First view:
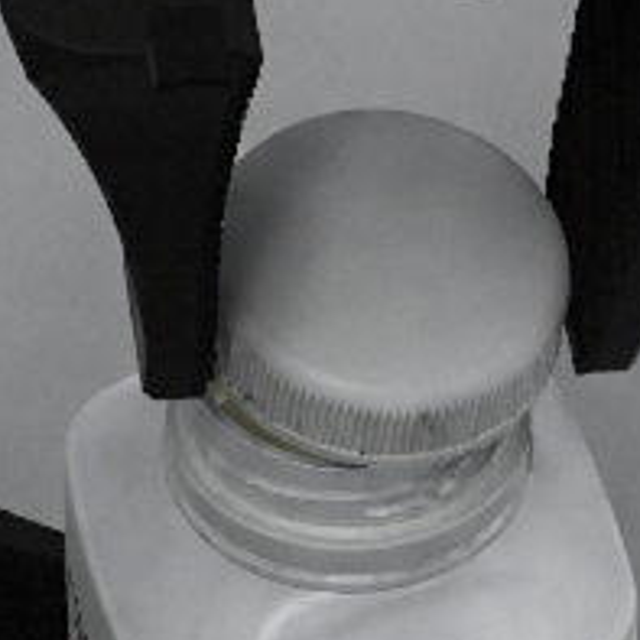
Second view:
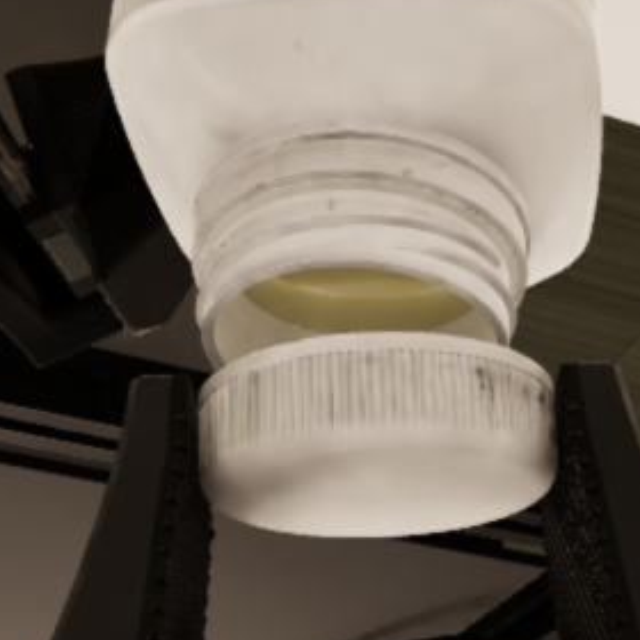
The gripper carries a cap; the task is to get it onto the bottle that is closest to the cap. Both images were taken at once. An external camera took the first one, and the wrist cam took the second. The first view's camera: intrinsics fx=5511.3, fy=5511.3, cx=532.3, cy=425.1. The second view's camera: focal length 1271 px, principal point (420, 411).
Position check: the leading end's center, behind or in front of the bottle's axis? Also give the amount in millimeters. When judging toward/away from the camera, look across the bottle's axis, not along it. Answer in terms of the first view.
0 mm
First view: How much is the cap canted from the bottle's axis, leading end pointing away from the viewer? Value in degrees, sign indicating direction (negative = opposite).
+9
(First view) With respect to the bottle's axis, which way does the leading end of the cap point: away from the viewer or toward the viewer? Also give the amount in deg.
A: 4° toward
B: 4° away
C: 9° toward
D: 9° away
D
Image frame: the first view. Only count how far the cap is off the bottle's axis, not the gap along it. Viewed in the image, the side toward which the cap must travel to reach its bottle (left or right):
Left
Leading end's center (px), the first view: (376, 312)
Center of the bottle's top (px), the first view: (349, 348)
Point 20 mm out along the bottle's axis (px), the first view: (351, 215)
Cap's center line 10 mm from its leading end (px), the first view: (386, 258)
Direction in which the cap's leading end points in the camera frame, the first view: [-0.13, 0.55, 0.82]
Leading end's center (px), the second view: (376, 399)
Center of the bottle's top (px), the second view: (355, 350)
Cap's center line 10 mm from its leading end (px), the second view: (379, 484)
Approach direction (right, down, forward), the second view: [0.03, -0.87, 0.49]
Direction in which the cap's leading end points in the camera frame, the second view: [-0.04, -0.94, 0.33]
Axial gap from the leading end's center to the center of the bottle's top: 6 mm
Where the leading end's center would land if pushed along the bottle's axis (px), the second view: (379, 355)
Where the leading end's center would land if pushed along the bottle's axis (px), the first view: (375, 350)
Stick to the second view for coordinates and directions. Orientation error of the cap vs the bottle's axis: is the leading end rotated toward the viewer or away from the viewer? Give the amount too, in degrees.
Toward, 10°
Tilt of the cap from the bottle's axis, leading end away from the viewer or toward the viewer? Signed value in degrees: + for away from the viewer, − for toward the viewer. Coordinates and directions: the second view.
-10
